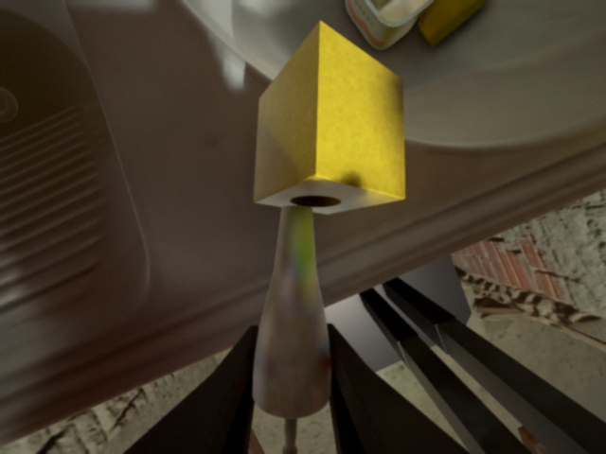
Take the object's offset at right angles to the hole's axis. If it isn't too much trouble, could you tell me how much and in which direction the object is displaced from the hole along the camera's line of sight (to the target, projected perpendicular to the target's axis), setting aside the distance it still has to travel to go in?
4 mm toward the camera
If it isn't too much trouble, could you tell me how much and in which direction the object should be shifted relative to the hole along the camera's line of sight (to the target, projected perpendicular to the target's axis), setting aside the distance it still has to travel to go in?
4 mm away from the camera
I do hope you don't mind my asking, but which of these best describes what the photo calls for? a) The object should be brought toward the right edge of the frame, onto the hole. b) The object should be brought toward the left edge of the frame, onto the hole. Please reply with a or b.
a
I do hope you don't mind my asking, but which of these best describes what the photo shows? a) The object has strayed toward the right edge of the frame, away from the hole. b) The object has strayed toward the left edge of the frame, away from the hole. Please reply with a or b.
b
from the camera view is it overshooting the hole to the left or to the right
to the left
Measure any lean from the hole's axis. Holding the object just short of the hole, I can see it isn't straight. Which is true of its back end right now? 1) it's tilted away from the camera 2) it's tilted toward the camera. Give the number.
1
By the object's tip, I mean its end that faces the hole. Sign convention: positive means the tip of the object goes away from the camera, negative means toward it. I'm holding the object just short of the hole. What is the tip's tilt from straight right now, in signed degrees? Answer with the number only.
-5
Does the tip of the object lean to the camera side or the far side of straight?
It leans to the camera side, by 5°.
